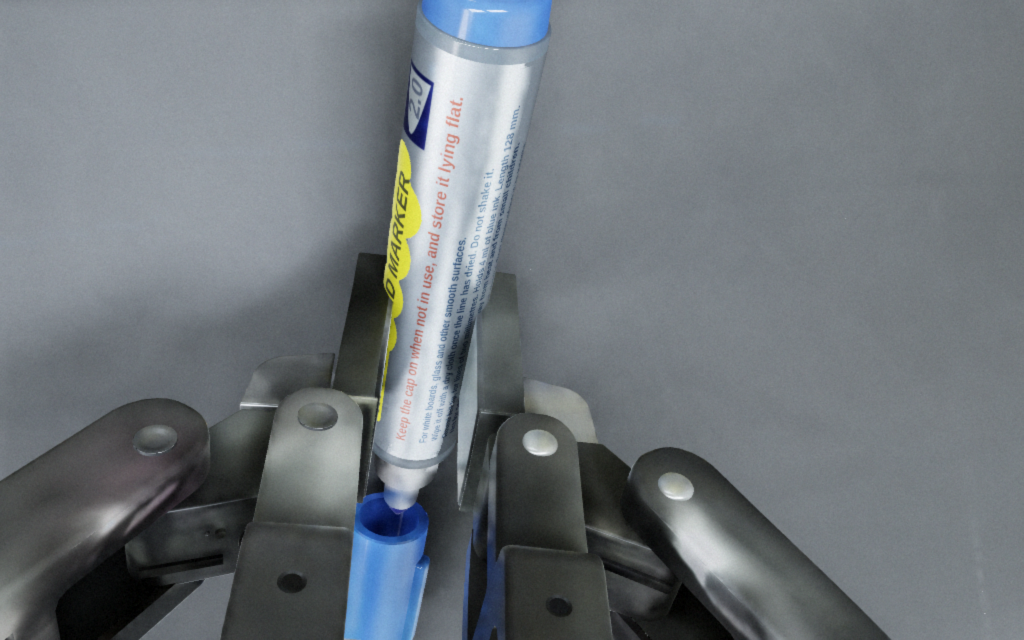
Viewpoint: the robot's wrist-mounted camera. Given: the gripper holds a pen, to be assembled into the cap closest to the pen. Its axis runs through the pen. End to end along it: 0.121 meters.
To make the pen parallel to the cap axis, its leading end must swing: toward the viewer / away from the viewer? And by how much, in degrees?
toward, 18 degrees
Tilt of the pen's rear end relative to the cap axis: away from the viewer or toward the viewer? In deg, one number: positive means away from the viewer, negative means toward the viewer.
-18
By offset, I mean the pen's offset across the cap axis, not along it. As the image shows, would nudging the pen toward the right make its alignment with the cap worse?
Yes
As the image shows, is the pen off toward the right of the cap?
Yes
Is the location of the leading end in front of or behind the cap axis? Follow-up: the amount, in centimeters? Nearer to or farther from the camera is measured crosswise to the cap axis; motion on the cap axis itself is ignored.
in front, 0.01 cm
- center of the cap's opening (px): (389, 516)
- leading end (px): (397, 511)
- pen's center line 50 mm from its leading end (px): (425, 354)
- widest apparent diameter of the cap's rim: 60 px
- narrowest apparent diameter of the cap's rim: 38 px
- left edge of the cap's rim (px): (358, 512)
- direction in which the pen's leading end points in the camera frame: [-0.19, 0.71, 0.67]
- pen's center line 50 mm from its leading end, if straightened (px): (431, 307)
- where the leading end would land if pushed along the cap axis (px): (396, 517)
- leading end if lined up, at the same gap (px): (390, 510)
